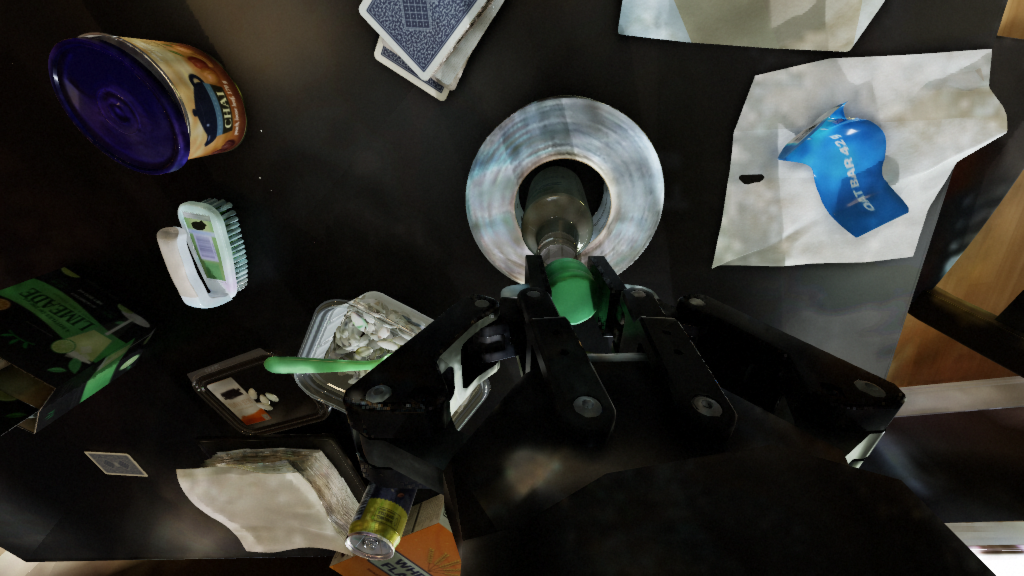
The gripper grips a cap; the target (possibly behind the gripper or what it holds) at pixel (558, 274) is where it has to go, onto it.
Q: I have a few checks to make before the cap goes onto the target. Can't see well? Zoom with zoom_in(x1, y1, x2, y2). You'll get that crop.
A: zoom_in(510, 220, 610, 320)
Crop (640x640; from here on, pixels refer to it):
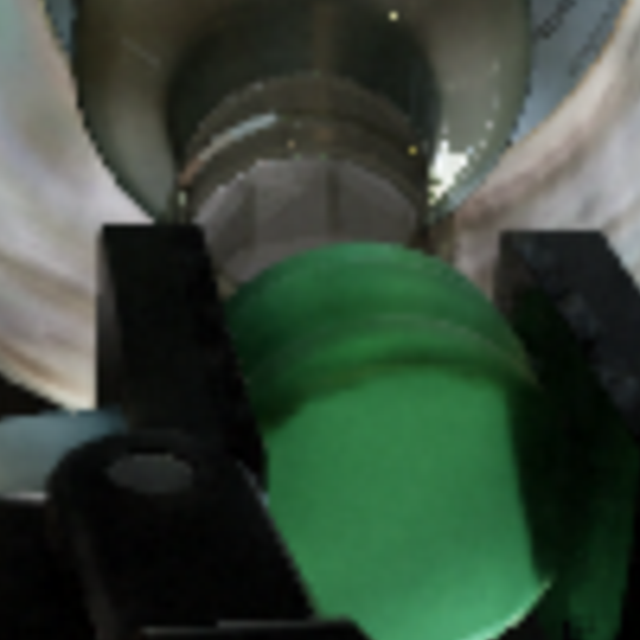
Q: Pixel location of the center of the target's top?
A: (309, 347)
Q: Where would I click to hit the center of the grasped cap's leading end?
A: (347, 398)
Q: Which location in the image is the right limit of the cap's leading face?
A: (518, 379)
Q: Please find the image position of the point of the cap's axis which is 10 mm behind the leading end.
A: (372, 462)
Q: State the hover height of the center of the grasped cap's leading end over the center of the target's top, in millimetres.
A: 15
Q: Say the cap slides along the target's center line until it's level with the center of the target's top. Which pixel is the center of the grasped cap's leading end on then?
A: (342, 309)
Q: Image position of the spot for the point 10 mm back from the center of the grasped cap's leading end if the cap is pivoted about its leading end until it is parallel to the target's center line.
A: (351, 466)
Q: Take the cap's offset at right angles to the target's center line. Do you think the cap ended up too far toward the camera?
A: Yes
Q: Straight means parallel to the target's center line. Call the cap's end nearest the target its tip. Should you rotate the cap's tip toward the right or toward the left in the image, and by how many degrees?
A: Toward the right, 8.1°
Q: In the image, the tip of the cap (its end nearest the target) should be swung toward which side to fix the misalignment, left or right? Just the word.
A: right
